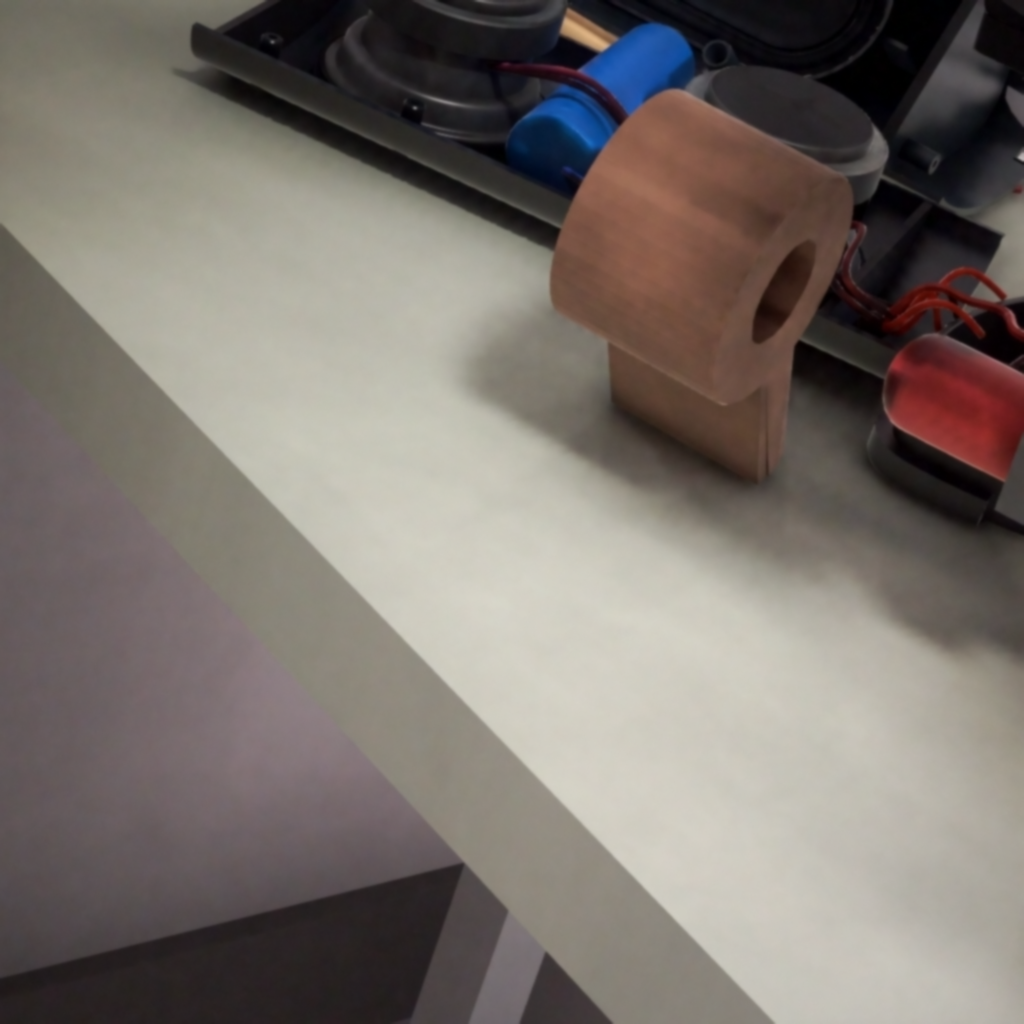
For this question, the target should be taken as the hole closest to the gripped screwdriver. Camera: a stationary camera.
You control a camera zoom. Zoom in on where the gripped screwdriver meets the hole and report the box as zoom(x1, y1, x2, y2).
zoom(644, 190, 1024, 570)
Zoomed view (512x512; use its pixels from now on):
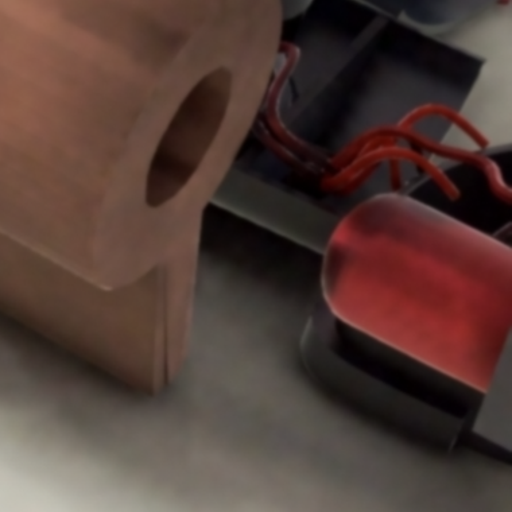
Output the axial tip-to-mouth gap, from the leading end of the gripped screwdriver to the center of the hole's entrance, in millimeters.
23.7 mm
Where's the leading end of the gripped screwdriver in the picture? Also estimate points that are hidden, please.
(335, 237)
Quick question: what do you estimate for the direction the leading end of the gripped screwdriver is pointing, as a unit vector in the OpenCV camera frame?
[-0.81, -0.47, 0.34]
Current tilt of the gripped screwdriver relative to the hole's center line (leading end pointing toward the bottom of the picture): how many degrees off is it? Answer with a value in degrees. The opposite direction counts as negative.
1
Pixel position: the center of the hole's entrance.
(188, 137)
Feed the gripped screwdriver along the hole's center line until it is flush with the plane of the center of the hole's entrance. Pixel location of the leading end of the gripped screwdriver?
(181, 152)
